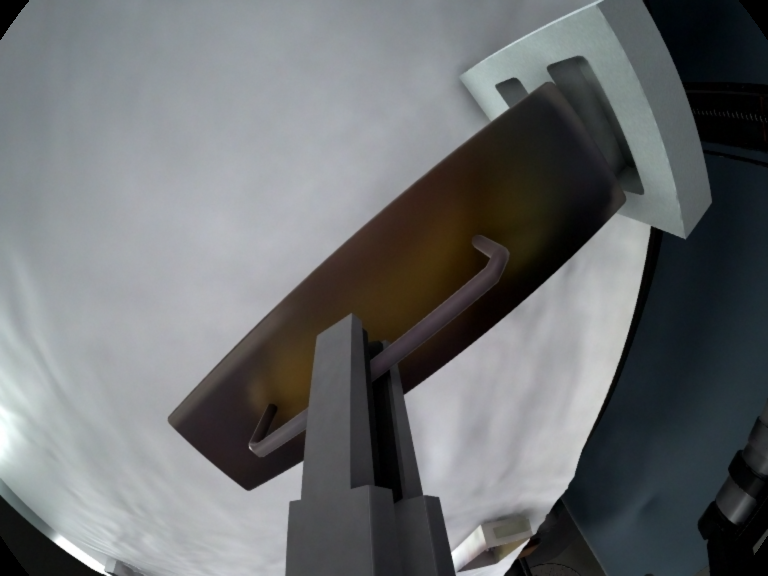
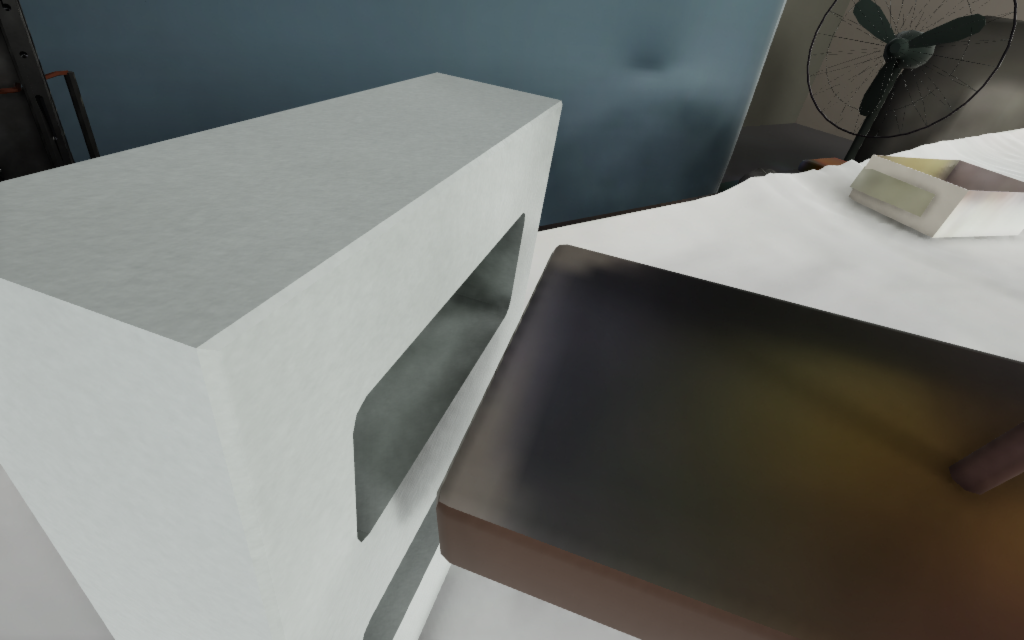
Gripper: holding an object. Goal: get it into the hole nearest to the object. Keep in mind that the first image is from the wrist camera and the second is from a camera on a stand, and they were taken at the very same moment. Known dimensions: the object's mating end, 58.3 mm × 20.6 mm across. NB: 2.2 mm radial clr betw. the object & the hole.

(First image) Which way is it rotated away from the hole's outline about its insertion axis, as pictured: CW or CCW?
CCW

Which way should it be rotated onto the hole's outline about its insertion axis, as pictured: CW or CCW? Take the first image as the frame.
CW

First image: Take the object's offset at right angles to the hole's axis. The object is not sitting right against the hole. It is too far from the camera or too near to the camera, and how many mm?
Too far from the camera, by 7 mm.
